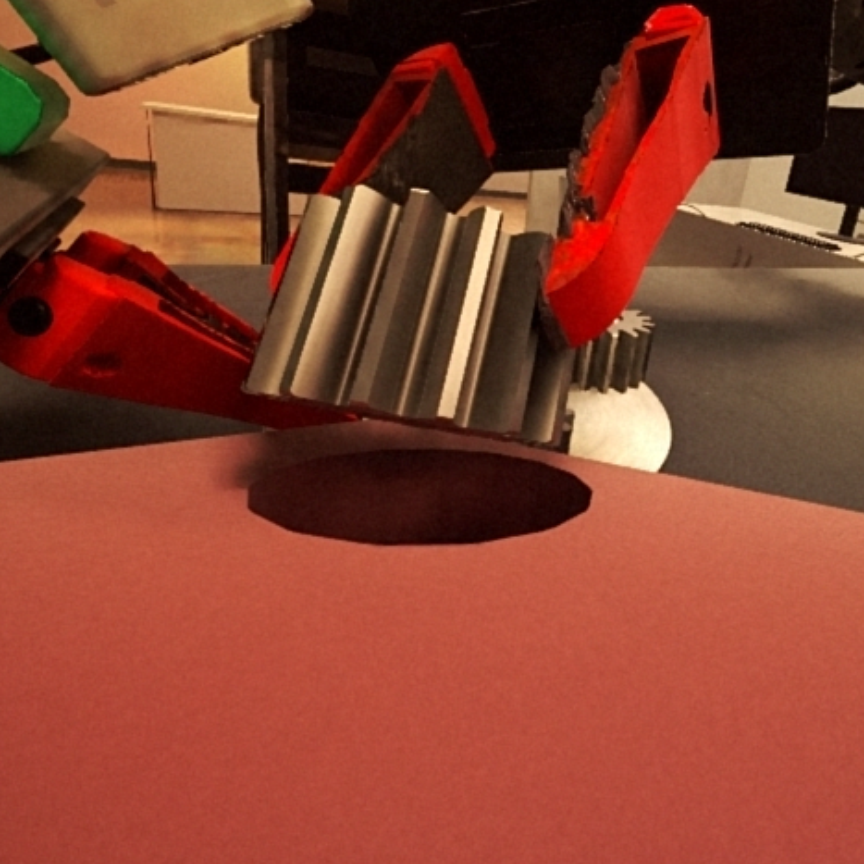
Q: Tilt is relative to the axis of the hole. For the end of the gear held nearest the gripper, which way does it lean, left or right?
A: right
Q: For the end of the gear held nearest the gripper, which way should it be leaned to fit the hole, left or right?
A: left
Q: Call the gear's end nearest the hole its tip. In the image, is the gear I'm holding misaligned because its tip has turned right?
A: No
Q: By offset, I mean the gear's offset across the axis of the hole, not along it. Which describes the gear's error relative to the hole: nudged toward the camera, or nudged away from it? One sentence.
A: It's nudged away from the camera.
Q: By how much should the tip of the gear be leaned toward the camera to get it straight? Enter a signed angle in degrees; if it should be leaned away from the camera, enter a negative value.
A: -12°
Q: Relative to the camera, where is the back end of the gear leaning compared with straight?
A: Away from the camera
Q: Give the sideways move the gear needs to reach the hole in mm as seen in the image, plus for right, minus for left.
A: +3.9 mm
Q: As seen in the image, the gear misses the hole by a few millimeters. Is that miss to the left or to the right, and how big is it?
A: To the left, 3.9 mm
